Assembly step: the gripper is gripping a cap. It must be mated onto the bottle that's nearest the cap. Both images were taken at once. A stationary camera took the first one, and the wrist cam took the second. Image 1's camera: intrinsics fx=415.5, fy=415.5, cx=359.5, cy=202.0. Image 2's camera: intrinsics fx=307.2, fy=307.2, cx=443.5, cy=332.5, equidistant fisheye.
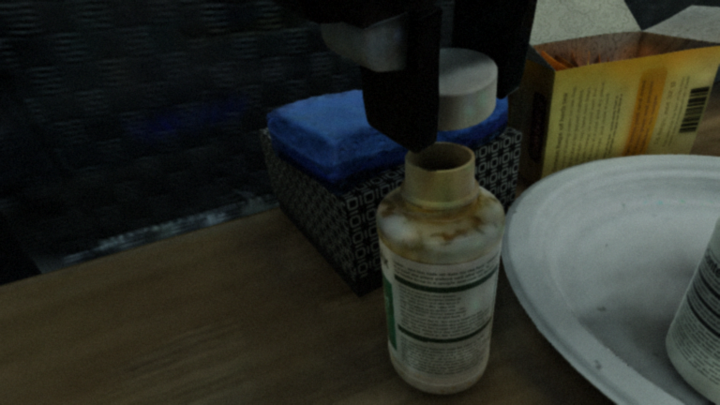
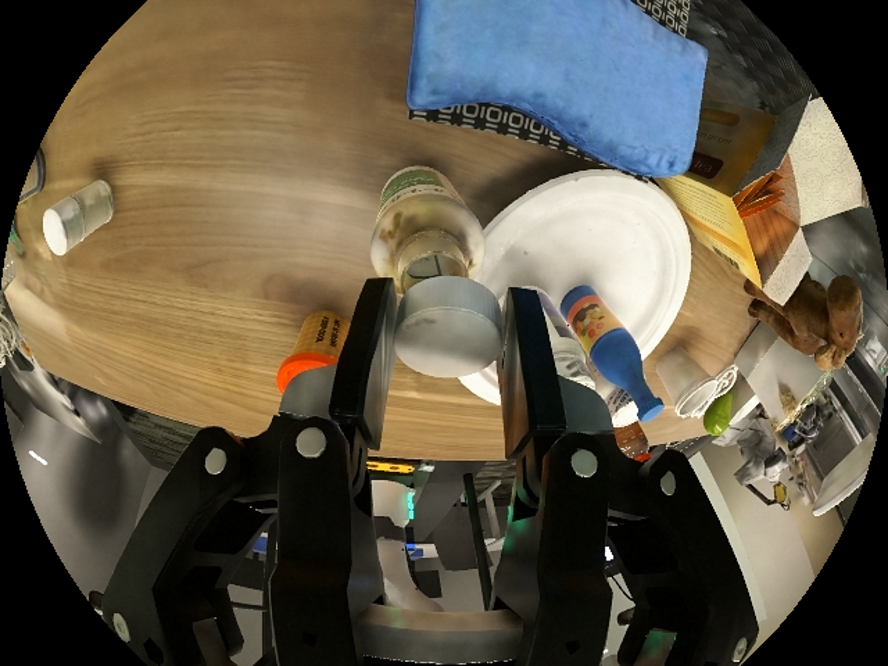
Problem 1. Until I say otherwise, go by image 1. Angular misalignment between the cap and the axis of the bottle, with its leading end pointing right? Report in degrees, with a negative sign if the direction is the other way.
+0.1
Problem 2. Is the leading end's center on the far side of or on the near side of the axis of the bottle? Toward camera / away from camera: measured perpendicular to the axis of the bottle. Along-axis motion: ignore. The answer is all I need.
far side
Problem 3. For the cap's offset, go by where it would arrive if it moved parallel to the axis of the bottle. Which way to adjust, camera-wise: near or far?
Near.
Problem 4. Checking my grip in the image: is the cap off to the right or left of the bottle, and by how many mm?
Right, 2 mm
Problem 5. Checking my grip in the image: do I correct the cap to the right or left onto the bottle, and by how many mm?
Left, 2 mm
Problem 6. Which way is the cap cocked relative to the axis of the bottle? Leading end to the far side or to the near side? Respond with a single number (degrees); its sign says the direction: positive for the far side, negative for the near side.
+13.0
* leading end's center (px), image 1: (446, 104)
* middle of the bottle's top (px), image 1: (439, 155)
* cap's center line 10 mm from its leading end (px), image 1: (446, 72)
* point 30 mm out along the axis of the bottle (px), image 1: (440, 55)
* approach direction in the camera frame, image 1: [0.09, 0.85, 0.52]
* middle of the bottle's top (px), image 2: (435, 282)
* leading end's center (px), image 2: (449, 315)
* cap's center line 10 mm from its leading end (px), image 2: (447, 345)
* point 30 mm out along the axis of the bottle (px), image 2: (449, 350)
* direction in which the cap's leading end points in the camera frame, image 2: [0.05, -0.75, 0.66]
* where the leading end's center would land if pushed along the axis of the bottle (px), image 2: (441, 284)
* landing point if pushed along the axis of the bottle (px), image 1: (445, 154)
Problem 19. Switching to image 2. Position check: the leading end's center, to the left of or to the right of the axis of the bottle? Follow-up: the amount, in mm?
right, 2 mm
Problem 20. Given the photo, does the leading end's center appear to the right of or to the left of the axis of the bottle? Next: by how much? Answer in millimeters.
right, 2 mm
